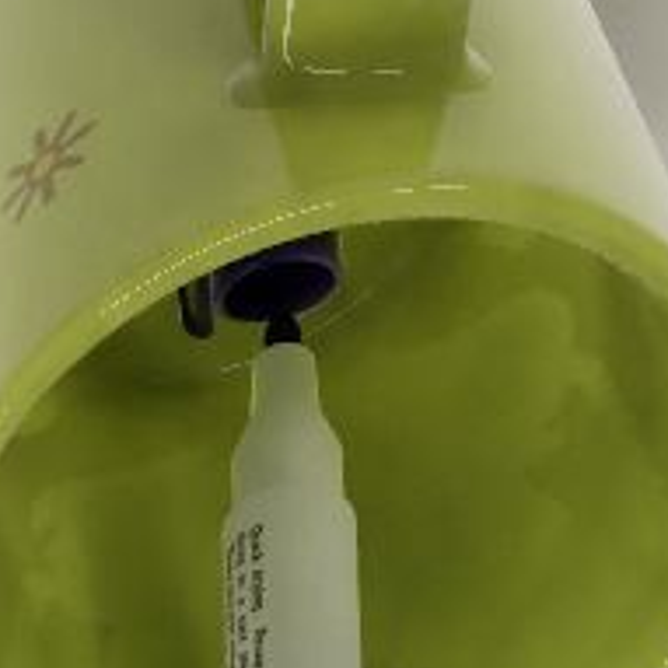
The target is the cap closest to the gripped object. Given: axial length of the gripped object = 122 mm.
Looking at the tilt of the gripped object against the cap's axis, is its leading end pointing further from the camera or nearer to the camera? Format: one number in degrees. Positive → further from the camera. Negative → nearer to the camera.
16.9
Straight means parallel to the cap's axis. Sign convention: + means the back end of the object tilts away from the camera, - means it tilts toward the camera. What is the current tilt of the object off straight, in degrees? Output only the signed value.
-16.9
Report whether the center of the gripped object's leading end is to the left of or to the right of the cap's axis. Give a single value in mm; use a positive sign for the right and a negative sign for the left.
0
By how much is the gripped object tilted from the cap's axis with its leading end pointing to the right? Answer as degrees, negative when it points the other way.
4.2
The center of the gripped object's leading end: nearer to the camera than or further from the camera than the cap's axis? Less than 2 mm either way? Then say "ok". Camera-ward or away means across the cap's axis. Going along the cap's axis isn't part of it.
ok
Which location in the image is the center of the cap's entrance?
(278, 291)
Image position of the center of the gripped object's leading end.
(281, 309)
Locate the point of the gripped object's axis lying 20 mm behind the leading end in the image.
(286, 461)
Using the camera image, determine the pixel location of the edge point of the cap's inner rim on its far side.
(282, 318)
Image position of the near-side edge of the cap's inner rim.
(275, 263)
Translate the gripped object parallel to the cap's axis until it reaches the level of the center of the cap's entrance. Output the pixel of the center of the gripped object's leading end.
(279, 290)
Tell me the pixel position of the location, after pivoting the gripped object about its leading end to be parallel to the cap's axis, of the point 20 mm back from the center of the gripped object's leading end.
(302, 486)
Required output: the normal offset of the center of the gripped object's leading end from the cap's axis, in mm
0
